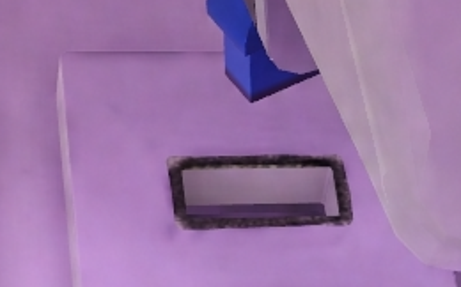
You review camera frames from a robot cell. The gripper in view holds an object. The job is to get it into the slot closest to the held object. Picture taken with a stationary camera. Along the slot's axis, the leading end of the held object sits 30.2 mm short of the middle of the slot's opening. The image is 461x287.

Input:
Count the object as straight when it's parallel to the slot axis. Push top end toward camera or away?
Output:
toward
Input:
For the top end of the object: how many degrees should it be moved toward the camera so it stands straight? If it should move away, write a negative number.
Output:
+4.5°
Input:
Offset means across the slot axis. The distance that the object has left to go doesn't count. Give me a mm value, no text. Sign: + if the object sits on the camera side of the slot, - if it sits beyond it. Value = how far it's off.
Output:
3.0
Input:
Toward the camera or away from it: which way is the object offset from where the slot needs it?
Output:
Toward
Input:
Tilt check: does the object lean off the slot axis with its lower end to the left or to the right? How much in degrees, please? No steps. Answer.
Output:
Right, 9.6°
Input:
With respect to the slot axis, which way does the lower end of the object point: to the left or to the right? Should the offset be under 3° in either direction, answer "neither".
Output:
Right
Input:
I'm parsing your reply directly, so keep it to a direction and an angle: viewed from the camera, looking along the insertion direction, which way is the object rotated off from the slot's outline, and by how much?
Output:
counterclockwise 24.1°
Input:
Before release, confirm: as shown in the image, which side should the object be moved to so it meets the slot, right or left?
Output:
Left
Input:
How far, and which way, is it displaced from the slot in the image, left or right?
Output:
1.9 mm right
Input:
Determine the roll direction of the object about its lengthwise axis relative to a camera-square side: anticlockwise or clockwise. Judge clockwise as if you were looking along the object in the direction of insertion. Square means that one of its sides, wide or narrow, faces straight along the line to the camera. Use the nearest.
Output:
Anticlockwise
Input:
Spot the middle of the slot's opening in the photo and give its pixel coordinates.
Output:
(260,190)
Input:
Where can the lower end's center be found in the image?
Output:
(299,62)
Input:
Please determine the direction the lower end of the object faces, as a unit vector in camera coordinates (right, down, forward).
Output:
[0.01, 0.69, 0.72]
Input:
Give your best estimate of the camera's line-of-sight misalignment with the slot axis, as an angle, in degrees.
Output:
38.6°
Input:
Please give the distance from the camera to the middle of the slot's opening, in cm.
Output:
35.6 cm
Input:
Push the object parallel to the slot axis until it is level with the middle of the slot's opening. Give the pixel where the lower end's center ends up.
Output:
(271,210)
